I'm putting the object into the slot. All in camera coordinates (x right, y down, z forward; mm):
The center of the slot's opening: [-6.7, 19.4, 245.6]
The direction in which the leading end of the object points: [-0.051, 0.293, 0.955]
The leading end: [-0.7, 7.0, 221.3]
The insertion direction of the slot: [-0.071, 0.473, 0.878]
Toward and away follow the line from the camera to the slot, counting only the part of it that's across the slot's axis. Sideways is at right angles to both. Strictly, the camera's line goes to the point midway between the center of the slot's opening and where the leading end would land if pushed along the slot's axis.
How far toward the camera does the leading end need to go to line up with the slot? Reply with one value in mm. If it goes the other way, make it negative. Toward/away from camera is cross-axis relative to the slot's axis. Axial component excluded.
-0.1

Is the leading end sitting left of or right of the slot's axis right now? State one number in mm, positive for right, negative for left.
4.1

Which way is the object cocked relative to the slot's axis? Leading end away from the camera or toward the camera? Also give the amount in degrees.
Away, 11°
